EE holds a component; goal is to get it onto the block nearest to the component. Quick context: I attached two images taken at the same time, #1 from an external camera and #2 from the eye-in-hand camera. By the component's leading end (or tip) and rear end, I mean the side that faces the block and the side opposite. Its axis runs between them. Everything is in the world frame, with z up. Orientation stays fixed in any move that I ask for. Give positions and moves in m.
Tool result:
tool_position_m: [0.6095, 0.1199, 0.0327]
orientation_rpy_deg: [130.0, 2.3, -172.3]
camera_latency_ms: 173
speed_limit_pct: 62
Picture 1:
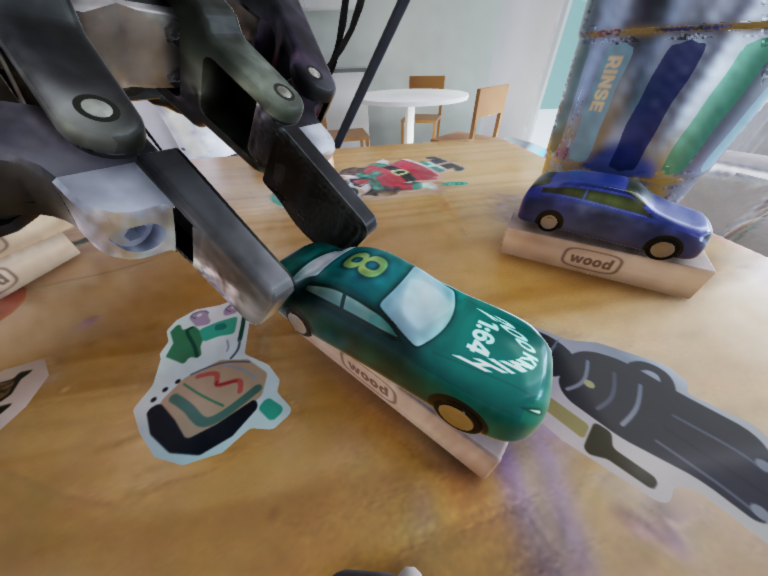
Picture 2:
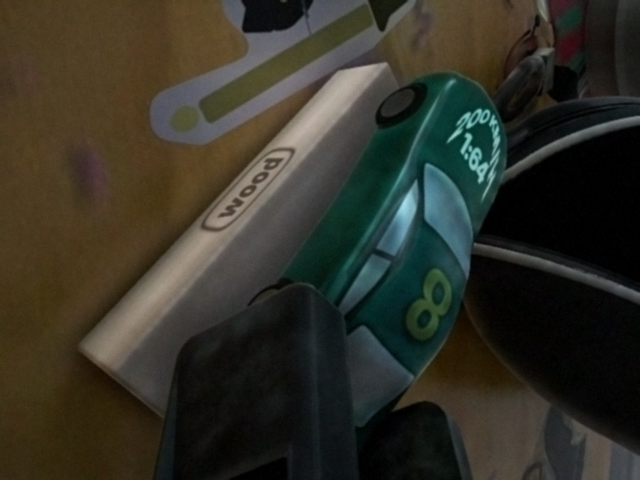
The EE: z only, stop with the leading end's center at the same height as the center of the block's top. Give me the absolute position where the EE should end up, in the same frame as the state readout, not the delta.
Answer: [0.6095, 0.1199, 0.0263]
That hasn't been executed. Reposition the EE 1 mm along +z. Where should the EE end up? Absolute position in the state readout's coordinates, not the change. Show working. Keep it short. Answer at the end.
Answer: Now at [0.6095, 0.1199, 0.0327]
Move by [0.0000, 0.0000, 0.0010]
x: 0.6095 + 0.0000 = 0.6095
y: 0.1199 + 0.0000 = 0.1199
z: 0.0327 + 0.0010 = 0.0337
Answer: [0.6095, 0.1199, 0.0337]
